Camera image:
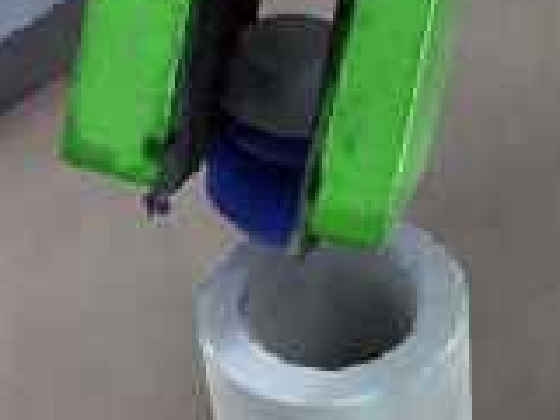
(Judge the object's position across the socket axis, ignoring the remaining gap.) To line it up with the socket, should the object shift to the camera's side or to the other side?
the camera's side
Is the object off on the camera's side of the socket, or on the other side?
the other side
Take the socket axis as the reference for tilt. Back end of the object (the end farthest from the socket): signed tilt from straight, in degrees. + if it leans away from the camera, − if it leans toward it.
6°
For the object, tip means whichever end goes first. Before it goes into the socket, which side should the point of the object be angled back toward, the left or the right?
It should be angled back toward the right.
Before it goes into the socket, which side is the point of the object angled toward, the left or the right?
It's angled toward the left.
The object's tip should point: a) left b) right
b
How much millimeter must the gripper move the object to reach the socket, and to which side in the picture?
3.3 mm to the right
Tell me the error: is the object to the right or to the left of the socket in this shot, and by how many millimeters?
To the left, 3.3 millimeters
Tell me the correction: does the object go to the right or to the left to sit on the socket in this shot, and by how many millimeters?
To the right, 3.3 millimeters
